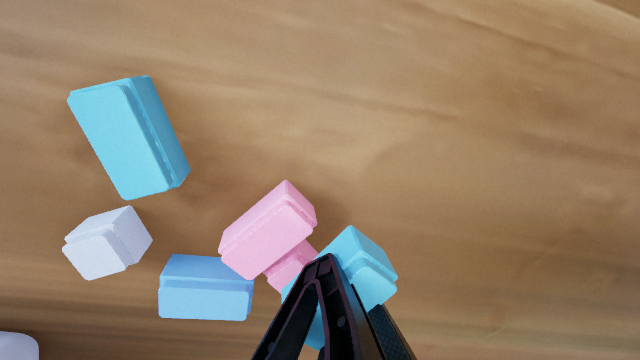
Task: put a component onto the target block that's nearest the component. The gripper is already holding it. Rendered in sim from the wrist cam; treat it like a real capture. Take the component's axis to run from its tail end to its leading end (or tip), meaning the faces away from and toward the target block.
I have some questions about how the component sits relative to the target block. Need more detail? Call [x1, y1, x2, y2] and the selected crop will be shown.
[150, 20, 490, 360]
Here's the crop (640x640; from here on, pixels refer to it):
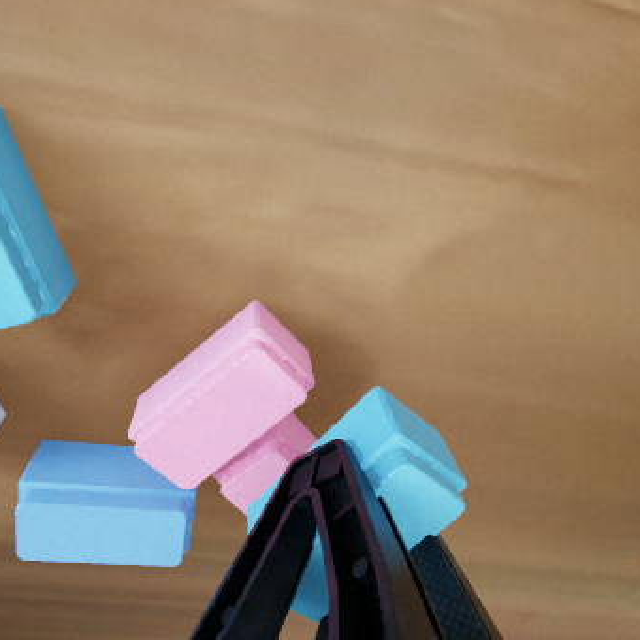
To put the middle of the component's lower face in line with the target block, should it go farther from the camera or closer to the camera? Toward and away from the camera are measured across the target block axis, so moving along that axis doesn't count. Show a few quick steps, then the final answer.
Leading end at [342, 471], target block at [220, 423]
Gap along the axis ≈ 9.5 mm
Pushed straight on, it lands at [335, 443]
Its miss has a component of 32.7 px farther from the camera
Scale that way ≈ 3.69 px/mm
Offset = 32.7 / 3.69 = 8.9 mm
Answer: closer
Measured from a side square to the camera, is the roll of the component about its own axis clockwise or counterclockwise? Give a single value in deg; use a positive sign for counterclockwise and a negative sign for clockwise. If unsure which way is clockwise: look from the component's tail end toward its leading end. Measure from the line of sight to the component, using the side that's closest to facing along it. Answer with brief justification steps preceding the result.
Across its leading end, its midline runs from [279, 529] to [410, 409]
Square to the camera, that would run from [251, 496] to [432, 446]
So it's rolled about 34° counterclockwise
Answer: +34
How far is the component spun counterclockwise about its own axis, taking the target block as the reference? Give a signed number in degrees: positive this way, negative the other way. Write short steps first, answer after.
Across its leading end, its midline runs from [279, 529] to [410, 409]
Matched to the target block, that would run from [272, 524] to [417, 415]
So it's rolled about 7° counterclockwise
Answer: +7
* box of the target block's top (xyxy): [128, 344, 312, 495]
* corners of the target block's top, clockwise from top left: [128, 450], [257, 344], [312, 397], [187, 495]
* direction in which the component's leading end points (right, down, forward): [-0.14, -0.41, 0.90]
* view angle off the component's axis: 43°
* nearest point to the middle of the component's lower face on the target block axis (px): [218, 452]
